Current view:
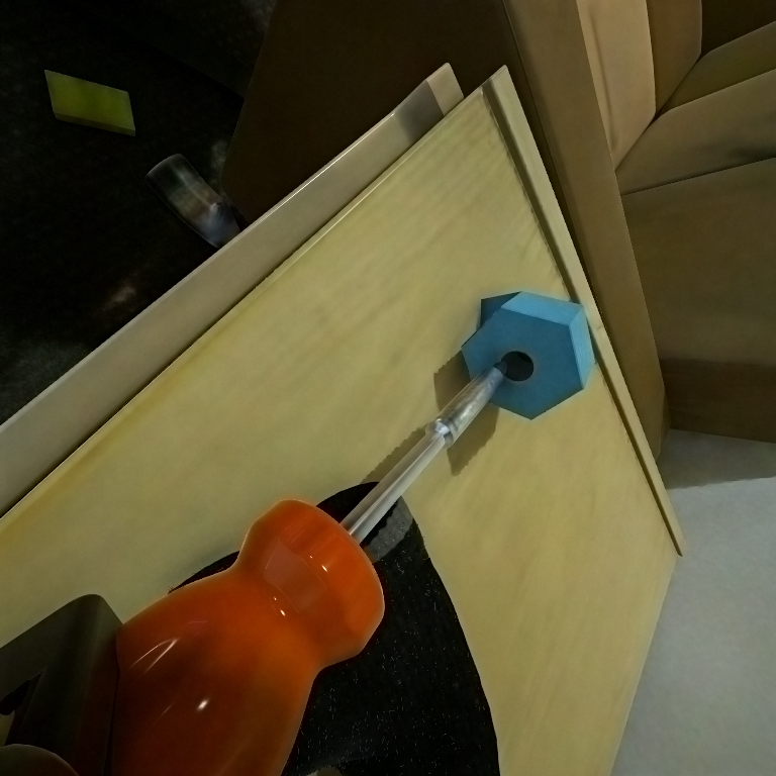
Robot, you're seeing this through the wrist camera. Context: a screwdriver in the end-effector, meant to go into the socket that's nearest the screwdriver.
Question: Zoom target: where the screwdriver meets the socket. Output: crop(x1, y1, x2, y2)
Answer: crop(450, 310, 560, 420)
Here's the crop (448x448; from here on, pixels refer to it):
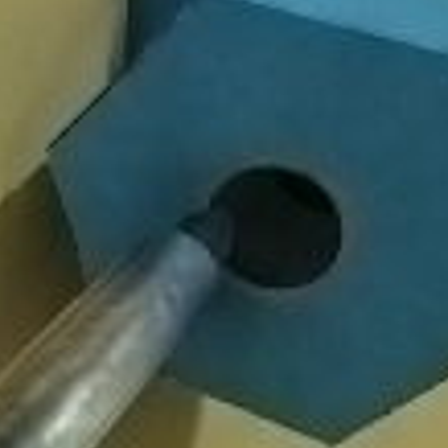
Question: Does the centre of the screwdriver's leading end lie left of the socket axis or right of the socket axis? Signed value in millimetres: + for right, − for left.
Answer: -4.9
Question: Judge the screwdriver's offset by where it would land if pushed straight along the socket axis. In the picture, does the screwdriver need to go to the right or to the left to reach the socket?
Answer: It needs to go to the right.
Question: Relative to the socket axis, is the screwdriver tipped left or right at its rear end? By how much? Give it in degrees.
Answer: 0.3° right
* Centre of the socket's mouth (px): (272, 228)
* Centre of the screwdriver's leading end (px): (224, 216)
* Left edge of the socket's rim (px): (206, 211)
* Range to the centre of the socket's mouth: 14.8 cm
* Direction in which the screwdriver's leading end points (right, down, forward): [0.58, -0.42, 0.70]
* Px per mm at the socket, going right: 10.0
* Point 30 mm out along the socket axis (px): (166, 354)
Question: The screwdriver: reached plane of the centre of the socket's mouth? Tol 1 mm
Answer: Yes
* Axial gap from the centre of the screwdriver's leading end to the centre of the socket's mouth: 0.4 mm
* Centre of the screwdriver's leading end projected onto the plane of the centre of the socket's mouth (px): (225, 215)
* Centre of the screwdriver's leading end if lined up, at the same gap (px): (270, 230)
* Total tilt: 0.4°
